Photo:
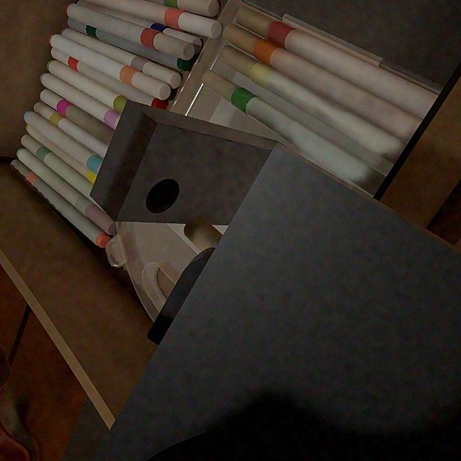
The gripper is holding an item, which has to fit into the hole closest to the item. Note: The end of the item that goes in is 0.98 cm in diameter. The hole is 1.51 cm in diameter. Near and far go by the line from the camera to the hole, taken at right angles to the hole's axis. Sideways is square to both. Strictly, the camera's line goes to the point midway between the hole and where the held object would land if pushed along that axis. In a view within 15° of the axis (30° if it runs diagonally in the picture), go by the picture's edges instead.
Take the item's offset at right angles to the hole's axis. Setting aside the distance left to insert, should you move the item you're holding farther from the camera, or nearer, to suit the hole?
Nearer
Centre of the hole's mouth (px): (162, 196)
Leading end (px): (193, 225)
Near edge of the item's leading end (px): (187, 220)
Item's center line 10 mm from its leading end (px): (209, 240)
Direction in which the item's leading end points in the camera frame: [-0.63, -0.54, 0.56]
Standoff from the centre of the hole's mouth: 0.0125 m
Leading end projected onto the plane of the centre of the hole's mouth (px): (173, 208)
